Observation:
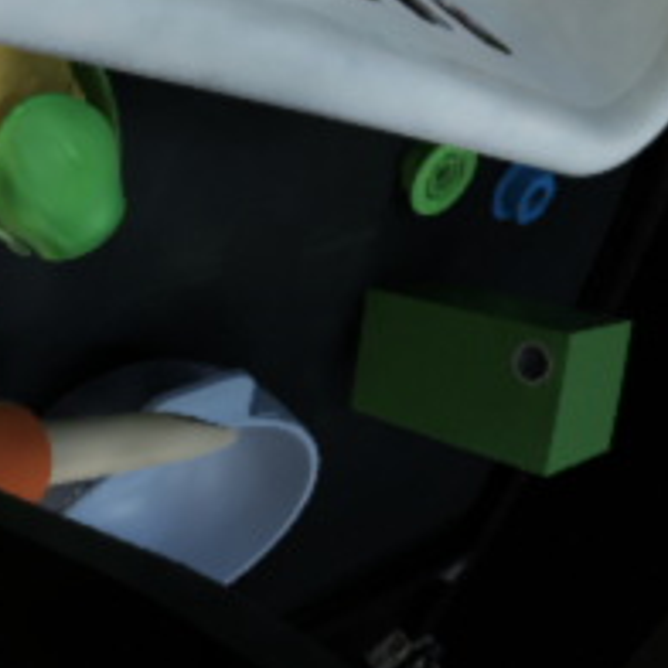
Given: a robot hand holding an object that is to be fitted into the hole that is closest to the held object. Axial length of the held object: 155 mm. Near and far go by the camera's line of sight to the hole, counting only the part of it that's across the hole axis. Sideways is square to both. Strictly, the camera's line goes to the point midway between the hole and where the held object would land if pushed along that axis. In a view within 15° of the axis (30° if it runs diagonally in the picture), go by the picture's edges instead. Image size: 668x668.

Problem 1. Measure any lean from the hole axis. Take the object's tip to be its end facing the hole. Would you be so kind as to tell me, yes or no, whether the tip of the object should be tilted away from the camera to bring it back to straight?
No
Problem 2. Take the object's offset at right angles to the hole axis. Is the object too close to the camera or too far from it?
Too close
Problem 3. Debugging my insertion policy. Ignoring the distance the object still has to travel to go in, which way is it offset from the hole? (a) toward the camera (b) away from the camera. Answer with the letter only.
a
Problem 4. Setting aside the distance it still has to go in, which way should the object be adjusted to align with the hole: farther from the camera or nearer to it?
Farther
